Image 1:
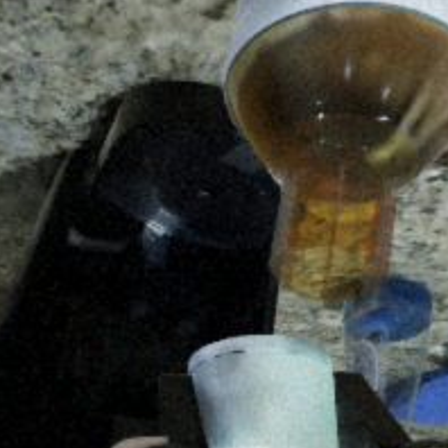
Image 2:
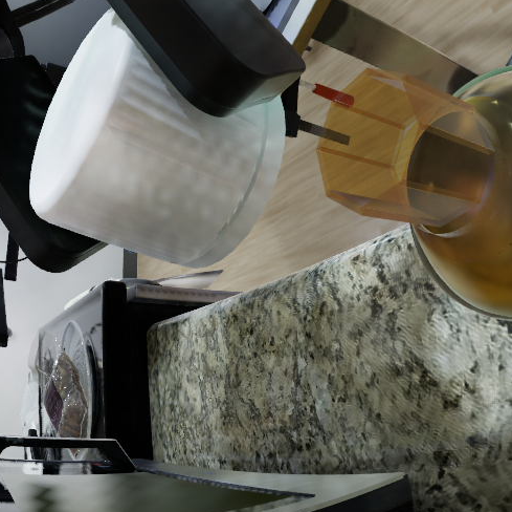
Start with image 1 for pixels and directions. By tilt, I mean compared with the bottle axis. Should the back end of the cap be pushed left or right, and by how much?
Left, 10.2°

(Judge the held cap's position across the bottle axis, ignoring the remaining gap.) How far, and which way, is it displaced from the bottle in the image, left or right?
12 mm left

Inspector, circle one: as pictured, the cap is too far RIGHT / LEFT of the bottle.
Left

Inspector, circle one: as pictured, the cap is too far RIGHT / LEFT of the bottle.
Left

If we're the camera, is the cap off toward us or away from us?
away from us

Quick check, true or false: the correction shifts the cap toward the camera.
True
